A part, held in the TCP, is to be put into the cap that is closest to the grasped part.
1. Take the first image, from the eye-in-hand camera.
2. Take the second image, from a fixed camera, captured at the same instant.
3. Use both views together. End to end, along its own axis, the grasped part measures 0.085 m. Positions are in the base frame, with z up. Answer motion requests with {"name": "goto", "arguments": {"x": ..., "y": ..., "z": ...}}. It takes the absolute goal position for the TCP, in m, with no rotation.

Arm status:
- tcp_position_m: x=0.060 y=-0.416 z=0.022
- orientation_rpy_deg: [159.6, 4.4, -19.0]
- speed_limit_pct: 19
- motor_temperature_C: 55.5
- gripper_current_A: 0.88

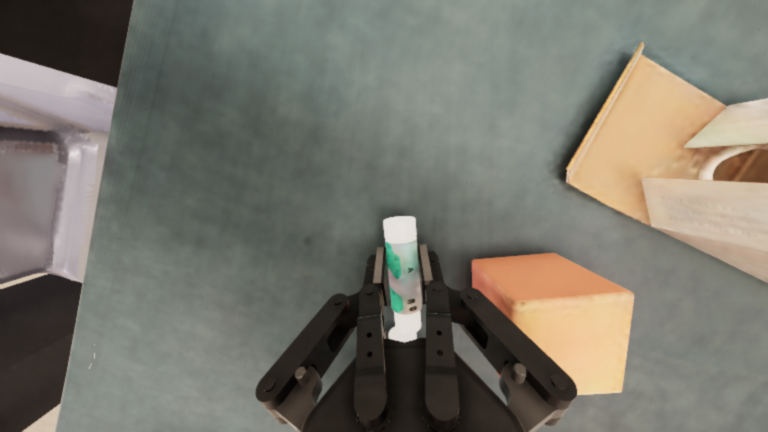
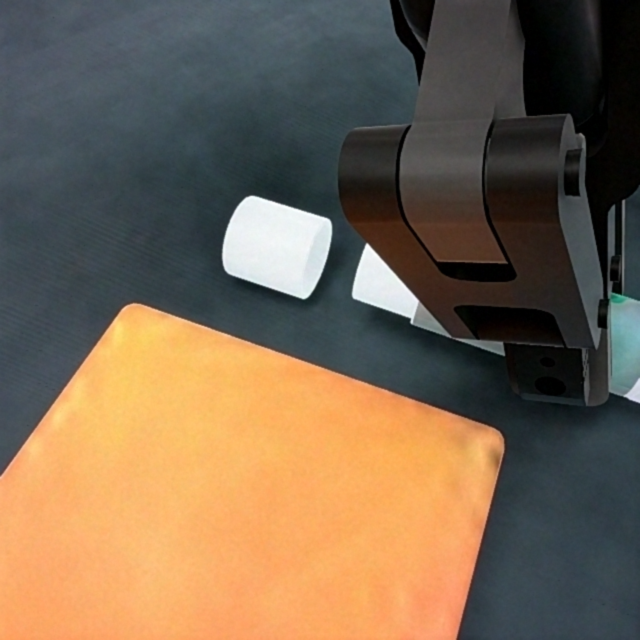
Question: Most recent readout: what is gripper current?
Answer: 0.88 A

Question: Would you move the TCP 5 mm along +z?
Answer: {"name": "goto", "arguments": {"x": 0.060, "y": -0.416, "z": 0.027}}
